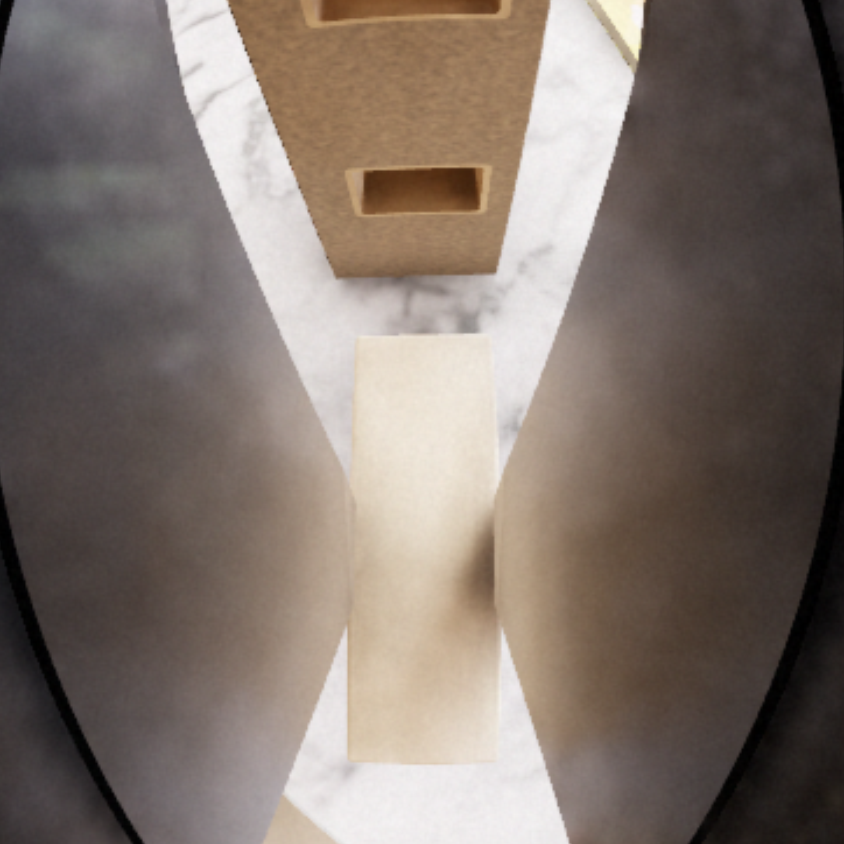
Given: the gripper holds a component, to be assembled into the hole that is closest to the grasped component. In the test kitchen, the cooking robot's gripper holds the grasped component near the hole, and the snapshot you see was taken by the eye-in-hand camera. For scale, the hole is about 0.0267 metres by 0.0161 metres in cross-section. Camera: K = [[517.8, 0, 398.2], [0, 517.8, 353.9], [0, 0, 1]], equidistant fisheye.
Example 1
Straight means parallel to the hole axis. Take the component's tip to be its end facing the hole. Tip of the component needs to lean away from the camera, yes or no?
No
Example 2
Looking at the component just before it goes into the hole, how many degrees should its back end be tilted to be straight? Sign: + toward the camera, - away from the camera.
-4°
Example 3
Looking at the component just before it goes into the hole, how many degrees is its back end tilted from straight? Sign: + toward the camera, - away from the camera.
+4°
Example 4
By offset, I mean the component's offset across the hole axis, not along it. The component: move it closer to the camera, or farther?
Closer
